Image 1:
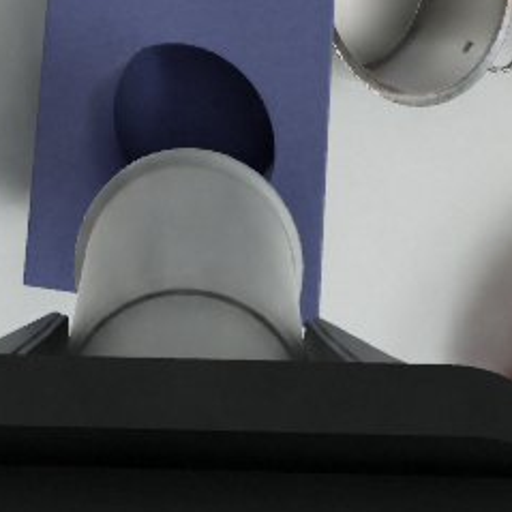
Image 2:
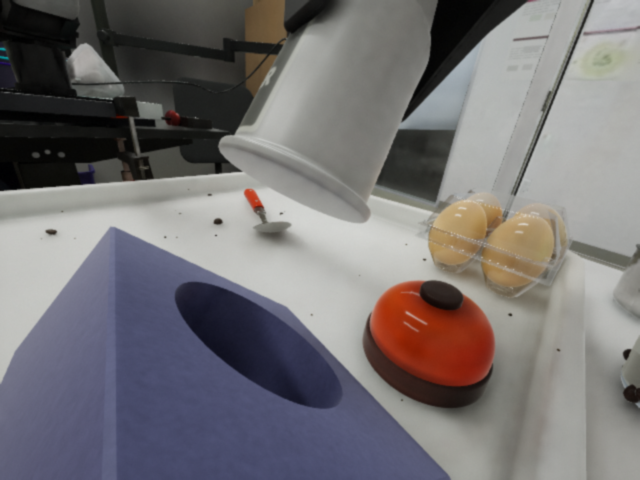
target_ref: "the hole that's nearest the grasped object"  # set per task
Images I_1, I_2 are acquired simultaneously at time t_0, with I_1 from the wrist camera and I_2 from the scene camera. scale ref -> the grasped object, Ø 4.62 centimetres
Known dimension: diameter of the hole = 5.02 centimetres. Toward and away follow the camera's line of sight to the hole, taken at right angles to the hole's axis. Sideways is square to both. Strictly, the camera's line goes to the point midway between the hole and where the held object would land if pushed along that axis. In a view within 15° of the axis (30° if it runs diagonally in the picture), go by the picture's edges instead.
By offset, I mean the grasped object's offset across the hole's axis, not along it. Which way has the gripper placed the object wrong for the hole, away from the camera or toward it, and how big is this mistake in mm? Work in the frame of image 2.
Away from the camera, 4 mm.
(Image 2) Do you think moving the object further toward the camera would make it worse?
No
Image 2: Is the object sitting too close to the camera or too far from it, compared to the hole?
Too far
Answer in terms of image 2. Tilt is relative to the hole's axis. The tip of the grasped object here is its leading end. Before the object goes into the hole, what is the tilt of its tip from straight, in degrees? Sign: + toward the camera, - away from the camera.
-2.1°
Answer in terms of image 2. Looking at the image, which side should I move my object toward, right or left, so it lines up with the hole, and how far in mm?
Right, 16 mm
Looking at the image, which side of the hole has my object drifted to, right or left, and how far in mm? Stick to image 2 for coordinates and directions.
Left, 16 mm
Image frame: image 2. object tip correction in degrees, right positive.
-9.3
